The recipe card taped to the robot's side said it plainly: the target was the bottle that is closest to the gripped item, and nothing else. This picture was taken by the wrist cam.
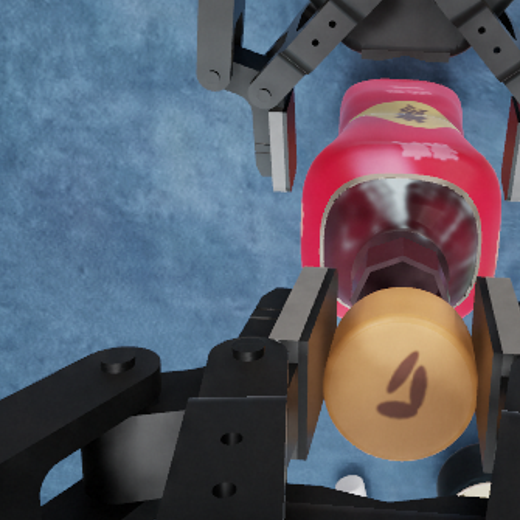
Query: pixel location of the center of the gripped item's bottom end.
[402, 355]

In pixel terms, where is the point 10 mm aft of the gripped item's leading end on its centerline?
[401, 374]

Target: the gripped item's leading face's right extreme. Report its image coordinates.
[473, 356]

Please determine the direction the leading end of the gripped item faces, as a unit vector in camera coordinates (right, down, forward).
[0.04, -0.16, 0.99]

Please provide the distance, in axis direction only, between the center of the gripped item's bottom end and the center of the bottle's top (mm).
28.8 mm

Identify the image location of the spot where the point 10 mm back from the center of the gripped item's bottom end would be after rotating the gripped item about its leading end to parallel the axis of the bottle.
[402, 379]

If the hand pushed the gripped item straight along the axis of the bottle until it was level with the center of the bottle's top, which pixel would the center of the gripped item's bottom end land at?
[401, 300]

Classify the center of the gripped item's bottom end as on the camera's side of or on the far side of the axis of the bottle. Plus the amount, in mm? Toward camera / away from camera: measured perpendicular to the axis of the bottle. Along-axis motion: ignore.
Camera's side, 0.6 mm

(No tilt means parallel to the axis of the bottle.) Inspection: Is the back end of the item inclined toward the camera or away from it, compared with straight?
The back end is inclined 6° toward the camera.
